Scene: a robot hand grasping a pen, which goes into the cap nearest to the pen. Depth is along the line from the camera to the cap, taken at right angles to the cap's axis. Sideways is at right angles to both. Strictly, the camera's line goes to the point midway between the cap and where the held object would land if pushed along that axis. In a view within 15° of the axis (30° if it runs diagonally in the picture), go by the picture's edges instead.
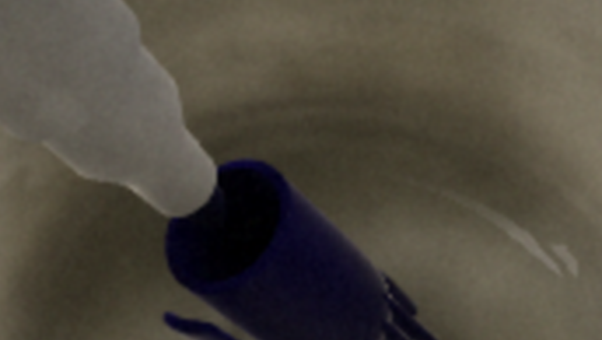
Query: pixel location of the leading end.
x=221, y=220
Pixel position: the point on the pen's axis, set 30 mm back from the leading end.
x=57, y=58
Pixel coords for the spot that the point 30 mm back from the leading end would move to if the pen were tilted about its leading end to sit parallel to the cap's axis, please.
x=37, y=70
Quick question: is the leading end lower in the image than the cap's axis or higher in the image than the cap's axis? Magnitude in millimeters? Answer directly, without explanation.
0.0 mm
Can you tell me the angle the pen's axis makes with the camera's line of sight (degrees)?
42°
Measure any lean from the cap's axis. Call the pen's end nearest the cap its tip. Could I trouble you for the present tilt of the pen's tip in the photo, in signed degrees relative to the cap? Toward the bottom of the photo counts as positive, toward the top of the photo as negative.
+4°
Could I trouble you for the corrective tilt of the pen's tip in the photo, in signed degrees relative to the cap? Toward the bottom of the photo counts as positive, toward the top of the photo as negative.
-4°
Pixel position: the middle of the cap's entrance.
x=225, y=223
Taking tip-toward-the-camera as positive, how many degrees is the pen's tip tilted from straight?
-2 degrees
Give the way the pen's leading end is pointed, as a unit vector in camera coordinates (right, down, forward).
[0.45, 0.53, 0.72]
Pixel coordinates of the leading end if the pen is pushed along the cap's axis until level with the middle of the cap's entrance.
x=225, y=224
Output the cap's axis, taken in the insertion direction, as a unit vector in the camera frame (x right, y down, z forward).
[0.51, 0.50, 0.70]
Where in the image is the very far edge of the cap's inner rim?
x=191, y=195
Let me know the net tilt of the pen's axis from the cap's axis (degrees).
4°
